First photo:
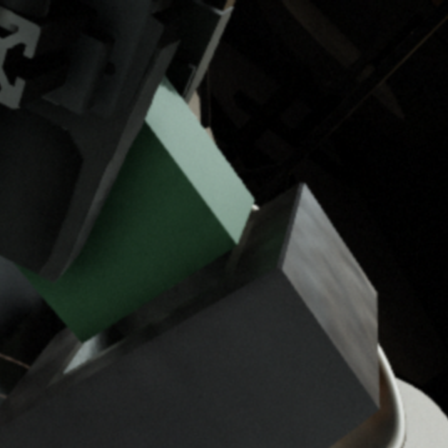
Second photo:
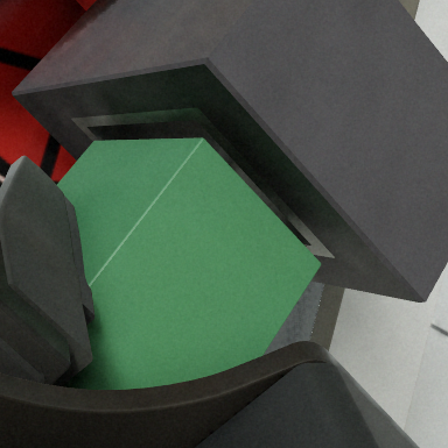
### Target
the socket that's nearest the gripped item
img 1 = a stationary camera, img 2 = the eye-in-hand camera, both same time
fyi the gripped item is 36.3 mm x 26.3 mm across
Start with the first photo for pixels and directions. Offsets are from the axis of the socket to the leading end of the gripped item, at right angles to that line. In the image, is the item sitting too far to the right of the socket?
Yes
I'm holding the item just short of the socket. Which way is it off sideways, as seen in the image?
Right.
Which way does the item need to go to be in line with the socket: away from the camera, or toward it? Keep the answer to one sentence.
It needs to go away from the camera.
